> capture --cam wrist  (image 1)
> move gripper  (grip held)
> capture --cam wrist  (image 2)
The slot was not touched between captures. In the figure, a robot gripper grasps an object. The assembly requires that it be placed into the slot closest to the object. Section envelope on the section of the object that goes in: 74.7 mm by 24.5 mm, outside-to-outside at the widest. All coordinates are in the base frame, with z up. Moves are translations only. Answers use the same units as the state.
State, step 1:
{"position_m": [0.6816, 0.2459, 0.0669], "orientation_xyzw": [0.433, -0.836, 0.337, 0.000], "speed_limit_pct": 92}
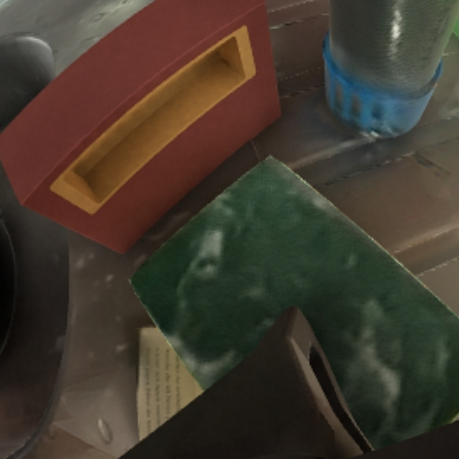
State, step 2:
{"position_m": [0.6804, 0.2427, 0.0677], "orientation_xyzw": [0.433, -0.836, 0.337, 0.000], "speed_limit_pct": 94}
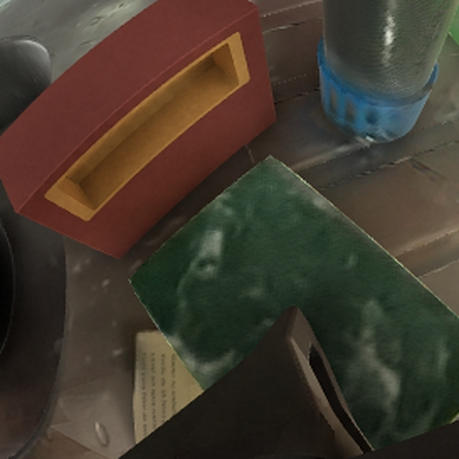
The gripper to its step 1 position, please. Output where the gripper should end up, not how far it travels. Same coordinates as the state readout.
[0.6816, 0.2459, 0.0669]

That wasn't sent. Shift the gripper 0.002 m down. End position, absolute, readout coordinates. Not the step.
[0.6804, 0.2427, 0.0657]
